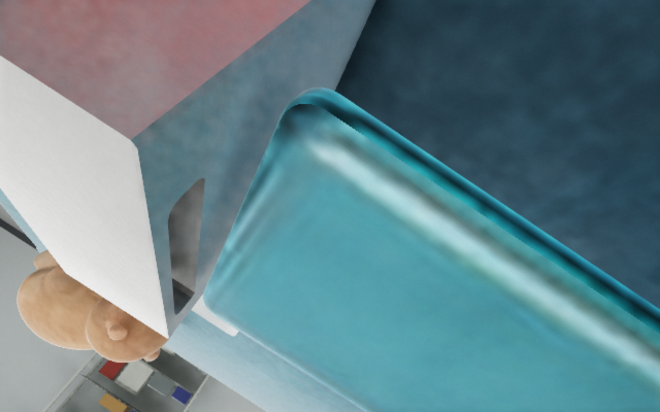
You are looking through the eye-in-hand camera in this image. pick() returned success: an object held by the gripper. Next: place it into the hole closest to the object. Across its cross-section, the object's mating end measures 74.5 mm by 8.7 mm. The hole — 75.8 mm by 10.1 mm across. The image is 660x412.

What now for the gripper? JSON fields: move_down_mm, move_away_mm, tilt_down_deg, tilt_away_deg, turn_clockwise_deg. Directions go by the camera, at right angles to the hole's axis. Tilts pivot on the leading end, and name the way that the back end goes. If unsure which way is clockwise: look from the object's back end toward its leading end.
{"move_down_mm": 14.9, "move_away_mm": 18.5, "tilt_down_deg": 1, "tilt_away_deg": -1, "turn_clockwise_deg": -13}
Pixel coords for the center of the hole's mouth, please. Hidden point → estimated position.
(185, 267)
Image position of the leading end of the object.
(234, 220)
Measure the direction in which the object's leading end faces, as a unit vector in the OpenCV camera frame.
[-0.84, -0.54, -0.02]
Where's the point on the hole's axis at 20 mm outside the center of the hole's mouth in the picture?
(251, 309)
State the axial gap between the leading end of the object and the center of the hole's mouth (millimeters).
6.5 mm
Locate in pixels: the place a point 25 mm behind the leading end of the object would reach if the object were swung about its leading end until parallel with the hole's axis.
(330, 282)
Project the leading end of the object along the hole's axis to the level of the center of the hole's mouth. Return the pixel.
(209, 204)
